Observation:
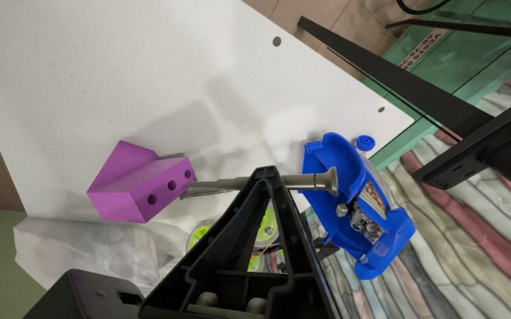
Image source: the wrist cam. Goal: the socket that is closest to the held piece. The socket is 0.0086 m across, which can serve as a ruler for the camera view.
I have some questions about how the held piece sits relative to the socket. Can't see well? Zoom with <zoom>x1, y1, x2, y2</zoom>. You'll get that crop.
<zoom>140, 130, 240, 230</zoom>
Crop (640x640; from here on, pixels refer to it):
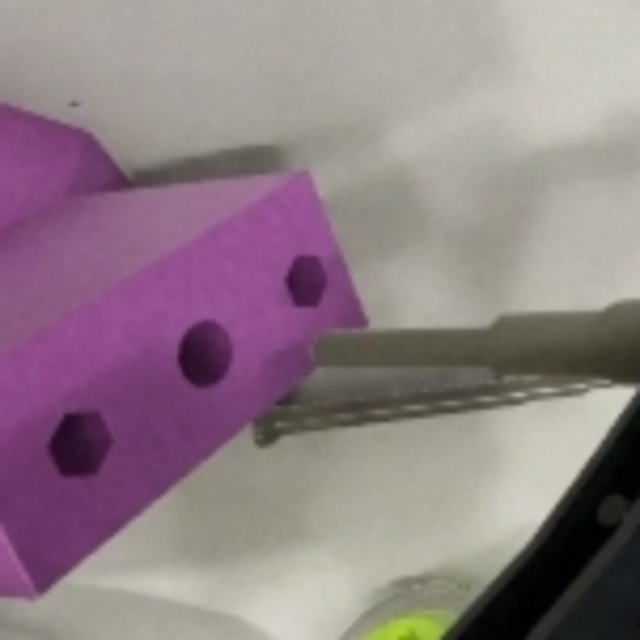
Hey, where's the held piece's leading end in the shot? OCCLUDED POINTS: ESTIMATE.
x=307, y=350
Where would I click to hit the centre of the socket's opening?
x=206, y=353
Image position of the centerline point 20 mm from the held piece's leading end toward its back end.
x=440, y=347
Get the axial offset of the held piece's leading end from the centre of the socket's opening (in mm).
22.7
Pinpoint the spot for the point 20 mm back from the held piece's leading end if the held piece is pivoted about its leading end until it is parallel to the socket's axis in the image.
x=441, y=346
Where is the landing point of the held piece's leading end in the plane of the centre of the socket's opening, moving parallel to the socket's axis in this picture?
x=174, y=354
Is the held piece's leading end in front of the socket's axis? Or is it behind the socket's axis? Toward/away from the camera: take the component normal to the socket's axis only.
in front
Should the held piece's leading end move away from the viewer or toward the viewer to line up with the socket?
away
